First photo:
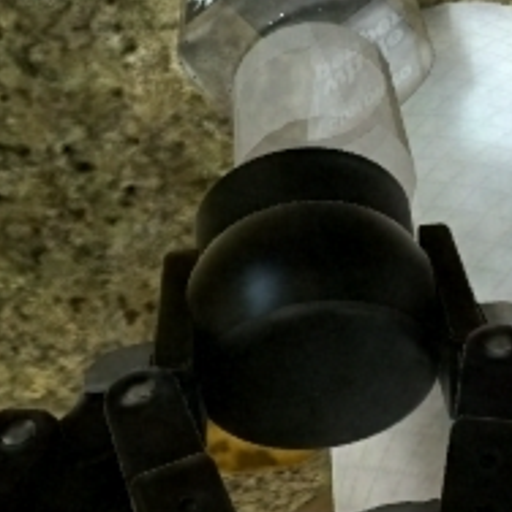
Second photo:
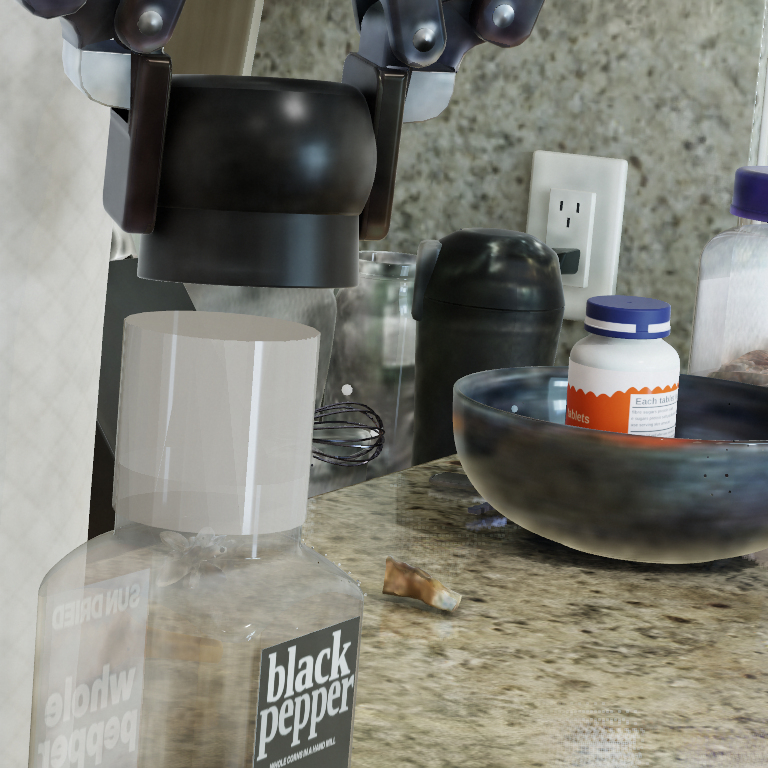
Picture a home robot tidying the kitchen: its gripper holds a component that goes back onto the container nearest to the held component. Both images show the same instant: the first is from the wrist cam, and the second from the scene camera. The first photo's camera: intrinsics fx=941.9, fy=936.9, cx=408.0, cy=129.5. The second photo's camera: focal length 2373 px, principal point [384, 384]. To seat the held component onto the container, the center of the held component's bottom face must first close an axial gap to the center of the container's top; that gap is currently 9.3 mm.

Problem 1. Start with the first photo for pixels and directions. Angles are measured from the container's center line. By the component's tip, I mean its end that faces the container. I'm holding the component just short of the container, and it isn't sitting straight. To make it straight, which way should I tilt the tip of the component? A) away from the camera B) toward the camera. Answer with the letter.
A
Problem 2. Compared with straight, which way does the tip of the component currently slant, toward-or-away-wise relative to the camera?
Toward the camera
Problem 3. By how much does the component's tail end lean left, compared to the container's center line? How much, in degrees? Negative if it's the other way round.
-0.1
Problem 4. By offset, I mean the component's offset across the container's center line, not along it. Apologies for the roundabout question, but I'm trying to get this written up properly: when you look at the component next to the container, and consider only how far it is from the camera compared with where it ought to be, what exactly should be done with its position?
Move it closer to the camera
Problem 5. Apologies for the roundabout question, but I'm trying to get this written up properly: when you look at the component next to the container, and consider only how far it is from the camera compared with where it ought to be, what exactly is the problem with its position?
It's too far from the camera
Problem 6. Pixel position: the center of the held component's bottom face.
[304, 226]
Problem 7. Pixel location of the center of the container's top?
[326, 189]
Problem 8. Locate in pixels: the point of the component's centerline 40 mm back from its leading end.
[319, 378]
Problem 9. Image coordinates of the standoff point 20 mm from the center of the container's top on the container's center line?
[334, 249]
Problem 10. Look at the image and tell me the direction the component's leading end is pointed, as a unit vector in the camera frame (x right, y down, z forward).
[-0.16, -0.65, 0.75]
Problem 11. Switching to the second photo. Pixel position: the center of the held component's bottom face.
[248, 281]
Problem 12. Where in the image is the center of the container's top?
[222, 325]
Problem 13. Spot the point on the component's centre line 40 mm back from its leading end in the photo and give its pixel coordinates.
[255, 94]
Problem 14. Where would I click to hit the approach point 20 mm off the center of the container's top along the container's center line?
[229, 232]
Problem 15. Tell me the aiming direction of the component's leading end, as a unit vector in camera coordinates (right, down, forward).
[-0.05, 1.00, 0.09]
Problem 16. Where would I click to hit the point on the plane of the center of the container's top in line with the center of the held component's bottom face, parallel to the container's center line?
[245, 324]
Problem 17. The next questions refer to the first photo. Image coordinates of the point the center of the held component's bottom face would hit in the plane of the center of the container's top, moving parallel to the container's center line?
[301, 199]
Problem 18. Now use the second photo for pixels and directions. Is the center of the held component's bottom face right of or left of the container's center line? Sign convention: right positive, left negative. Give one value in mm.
4.7
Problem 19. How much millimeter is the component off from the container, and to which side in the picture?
4.7 mm to the right
